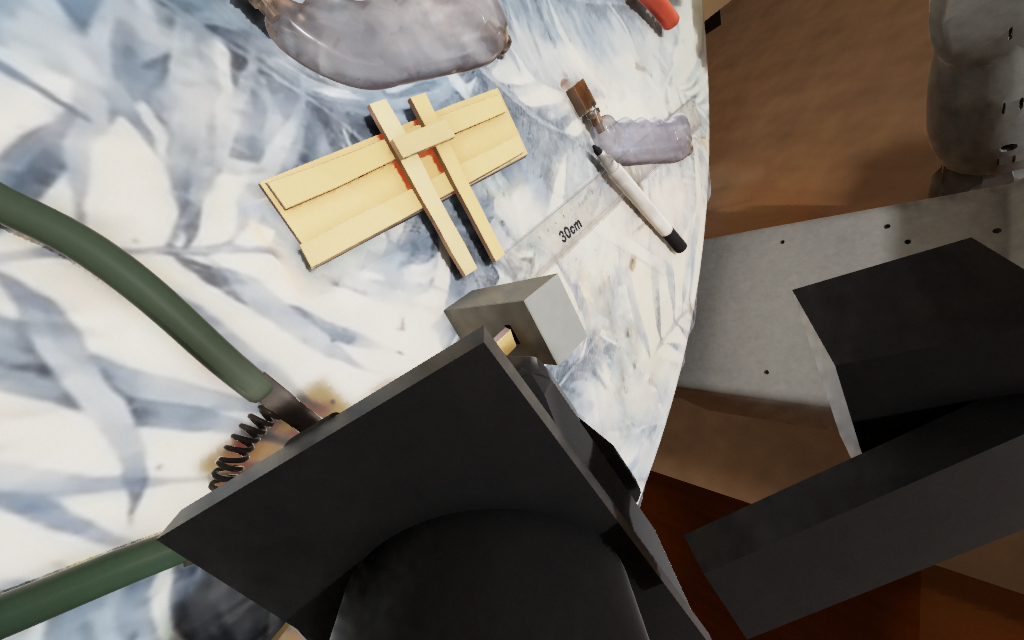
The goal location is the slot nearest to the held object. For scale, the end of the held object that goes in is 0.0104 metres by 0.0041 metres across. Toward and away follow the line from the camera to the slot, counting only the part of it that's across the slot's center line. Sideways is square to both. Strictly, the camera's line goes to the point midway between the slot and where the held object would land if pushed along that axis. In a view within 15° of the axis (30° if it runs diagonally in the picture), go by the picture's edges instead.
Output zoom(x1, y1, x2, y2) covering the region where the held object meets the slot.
zoom(460, 280, 560, 380)
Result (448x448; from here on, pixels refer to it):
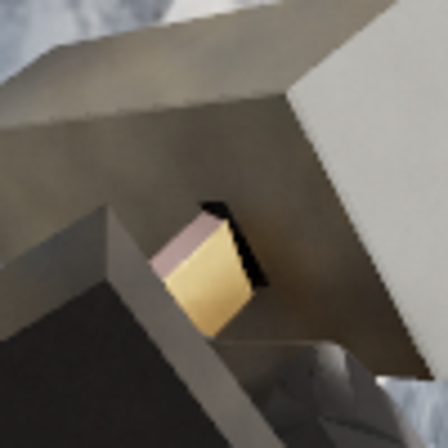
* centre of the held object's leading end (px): (233, 251)
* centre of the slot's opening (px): (235, 245)
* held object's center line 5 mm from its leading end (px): (200, 283)
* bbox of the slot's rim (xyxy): [198, 200, 272, 288]
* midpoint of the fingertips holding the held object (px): (123, 370)
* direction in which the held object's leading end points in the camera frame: [0.67, -0.63, 0.40]
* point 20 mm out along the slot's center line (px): (101, 359)
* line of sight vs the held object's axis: 68°
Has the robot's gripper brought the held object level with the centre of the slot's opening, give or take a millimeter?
yes
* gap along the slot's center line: 0.8 mm
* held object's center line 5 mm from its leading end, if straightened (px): (201, 279)
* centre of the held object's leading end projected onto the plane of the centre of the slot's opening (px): (238, 247)
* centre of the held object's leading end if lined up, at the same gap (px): (230, 249)
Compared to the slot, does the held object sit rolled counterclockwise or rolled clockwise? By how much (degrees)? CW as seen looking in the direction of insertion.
17° clockwise
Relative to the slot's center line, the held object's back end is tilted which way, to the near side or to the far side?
far side
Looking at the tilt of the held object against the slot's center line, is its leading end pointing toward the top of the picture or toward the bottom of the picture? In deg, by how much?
4° up
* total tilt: 9°
